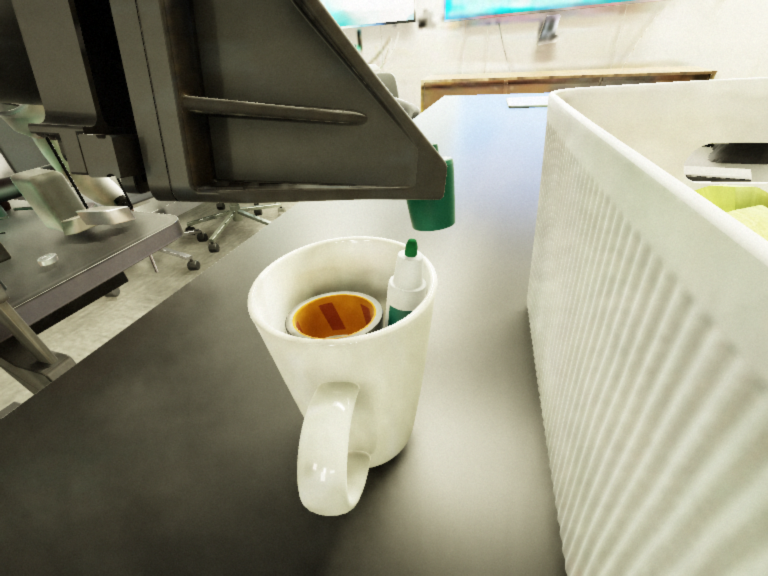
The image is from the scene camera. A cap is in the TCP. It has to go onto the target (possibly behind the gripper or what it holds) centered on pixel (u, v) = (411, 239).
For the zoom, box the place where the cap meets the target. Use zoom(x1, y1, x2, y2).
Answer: zoom(390, 180, 490, 280)
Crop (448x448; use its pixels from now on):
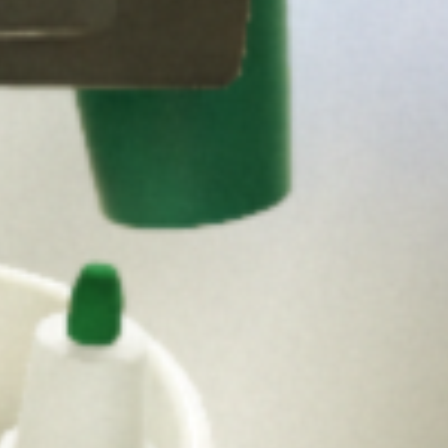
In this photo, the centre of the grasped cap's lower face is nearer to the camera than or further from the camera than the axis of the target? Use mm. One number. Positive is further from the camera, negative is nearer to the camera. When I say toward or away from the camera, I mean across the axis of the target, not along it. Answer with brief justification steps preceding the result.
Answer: Lower end at (195,202), target at (98,267)
Gap along the axis ≈ 7.1 mm
Pushed straight on, it lands at (193,274)
Its miss has a component of 7.9 px nearer to the camera
Scale that way ≈ 4.94 px/mm
Offset = 7.9 / 4.94 = 1.6 mm
Answer: -1.6
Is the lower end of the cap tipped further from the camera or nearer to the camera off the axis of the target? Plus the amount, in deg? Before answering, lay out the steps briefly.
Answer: If it were straight, the cap would be seen about 66° from end-on
It's seen about 74° from end-on
Its upper end leans 74 - 66 = 8° further from the camera, so its lower end points nearer to the camera
Answer: nearer, 8°
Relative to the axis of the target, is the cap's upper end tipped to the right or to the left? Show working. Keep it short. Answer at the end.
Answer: Lower end at (195,202)
10 mm back along its center line: (183,89)
If it were straight, that would be at (198,93)
The difference has a component of 14.1 px to the left
At about 11.78 px/mm, that's 14.1 / 11.78 = 1.2 mm
Its upper end leans asin(1.2 / 10) = 7° that way, so its lower end points to the right
Answer: left
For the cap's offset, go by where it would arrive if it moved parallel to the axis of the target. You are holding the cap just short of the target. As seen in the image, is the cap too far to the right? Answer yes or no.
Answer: Yes
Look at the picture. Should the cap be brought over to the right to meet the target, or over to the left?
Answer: left
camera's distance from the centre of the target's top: 14.4 cm
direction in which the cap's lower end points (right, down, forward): [0.16, 0.89, 0.42]
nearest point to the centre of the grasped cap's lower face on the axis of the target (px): (97,196)
